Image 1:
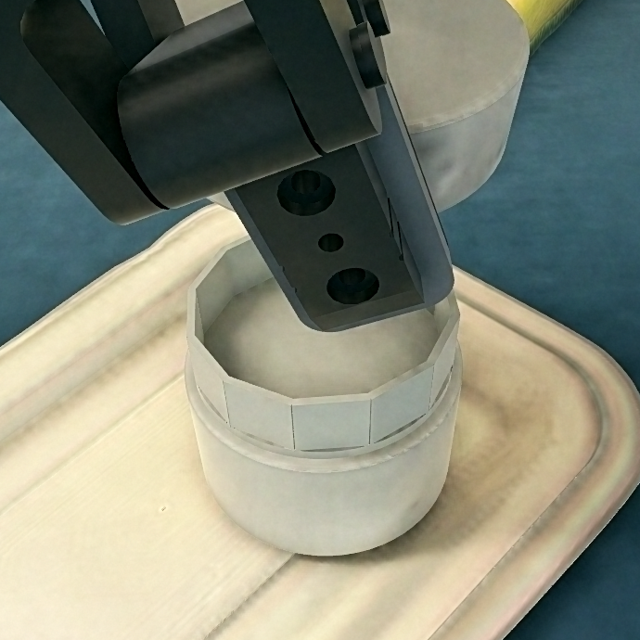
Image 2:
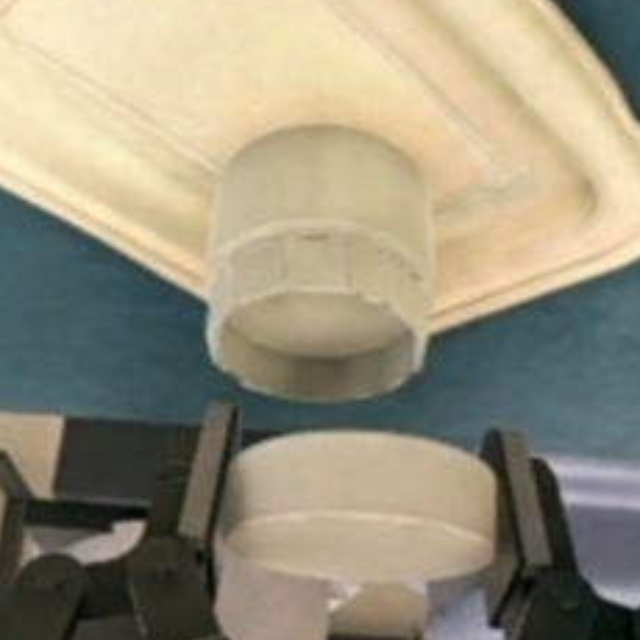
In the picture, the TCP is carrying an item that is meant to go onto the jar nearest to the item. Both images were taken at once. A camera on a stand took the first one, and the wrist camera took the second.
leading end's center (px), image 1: (329, 123)
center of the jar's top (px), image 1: (318, 300)
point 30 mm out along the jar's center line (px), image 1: (314, 152)
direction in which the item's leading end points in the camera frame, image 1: [0.03, 0.65, 0.76]
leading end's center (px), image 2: (362, 478)
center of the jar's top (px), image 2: (316, 351)
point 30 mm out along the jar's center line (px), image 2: (309, 480)
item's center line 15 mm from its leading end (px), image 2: (359, 550)
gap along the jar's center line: 27.7 mm
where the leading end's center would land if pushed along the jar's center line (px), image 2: (365, 360)
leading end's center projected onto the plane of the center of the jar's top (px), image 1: (331, 258)
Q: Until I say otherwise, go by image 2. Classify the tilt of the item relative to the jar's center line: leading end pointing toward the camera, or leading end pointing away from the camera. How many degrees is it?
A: toward, 5°
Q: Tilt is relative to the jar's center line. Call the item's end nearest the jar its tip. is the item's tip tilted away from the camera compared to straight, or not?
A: no
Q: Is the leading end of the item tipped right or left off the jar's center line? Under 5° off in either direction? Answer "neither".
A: neither
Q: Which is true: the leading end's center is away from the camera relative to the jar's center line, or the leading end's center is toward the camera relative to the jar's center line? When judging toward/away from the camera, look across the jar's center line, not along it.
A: away
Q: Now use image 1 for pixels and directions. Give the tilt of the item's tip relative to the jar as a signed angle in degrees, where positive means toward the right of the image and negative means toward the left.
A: -5°
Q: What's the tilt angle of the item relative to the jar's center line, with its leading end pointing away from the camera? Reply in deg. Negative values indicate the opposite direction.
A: 1
